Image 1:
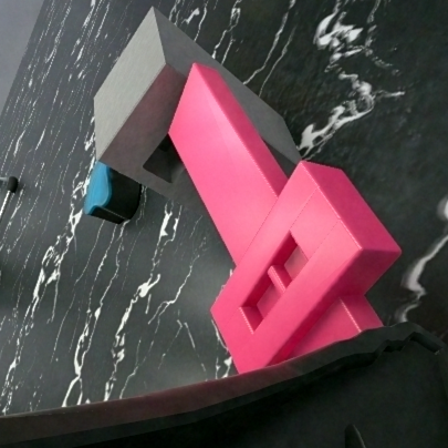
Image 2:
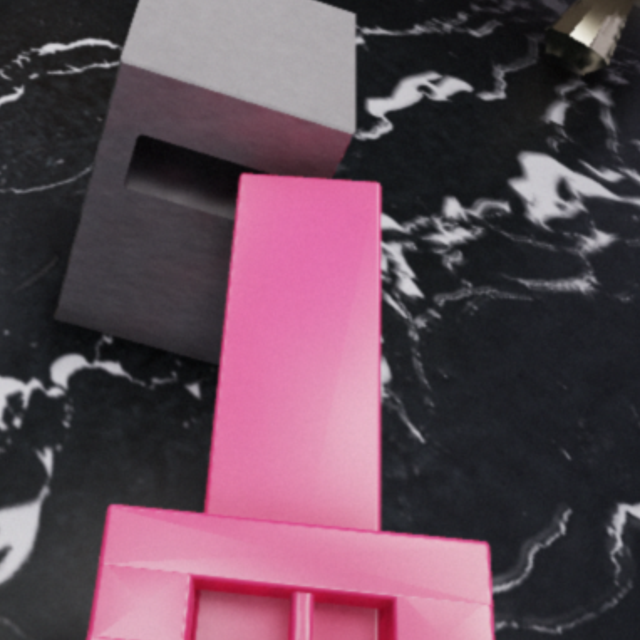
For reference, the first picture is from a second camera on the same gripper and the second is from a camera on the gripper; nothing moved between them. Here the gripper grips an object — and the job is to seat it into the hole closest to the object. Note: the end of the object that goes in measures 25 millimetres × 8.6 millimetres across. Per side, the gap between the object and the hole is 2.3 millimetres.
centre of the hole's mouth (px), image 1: (179, 147)
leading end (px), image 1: (191, 102)
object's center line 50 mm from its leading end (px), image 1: (252, 207)
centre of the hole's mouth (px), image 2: (205, 183)
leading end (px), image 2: (308, 191)
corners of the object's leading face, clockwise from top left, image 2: (239, 171), (381, 180), (374, 211), (238, 201)
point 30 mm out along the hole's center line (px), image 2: (185, 295)
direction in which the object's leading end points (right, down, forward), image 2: [0.12, -0.84, 0.52]
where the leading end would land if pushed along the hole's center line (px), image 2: (308, 178)
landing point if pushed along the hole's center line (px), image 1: (189, 96)
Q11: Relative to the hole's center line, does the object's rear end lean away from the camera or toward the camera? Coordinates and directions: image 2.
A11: away
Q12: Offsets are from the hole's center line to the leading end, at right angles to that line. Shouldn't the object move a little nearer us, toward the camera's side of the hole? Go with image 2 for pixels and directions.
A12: No
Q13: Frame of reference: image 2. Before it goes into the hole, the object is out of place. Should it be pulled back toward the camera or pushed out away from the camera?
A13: Pushed out
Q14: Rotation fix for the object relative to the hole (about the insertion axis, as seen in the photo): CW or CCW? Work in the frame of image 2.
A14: CW
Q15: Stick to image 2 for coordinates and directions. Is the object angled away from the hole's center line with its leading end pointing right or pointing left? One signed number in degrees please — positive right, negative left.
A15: -1
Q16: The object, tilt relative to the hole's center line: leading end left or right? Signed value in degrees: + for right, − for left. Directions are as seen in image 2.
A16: -1
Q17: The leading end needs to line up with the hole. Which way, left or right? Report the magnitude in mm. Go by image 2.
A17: left, 19 mm
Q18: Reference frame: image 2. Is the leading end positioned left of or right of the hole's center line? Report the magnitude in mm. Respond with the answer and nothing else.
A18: right, 19 mm
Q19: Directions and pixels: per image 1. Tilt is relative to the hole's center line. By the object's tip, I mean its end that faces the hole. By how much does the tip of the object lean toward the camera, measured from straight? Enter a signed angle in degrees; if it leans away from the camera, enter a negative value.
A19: 6°
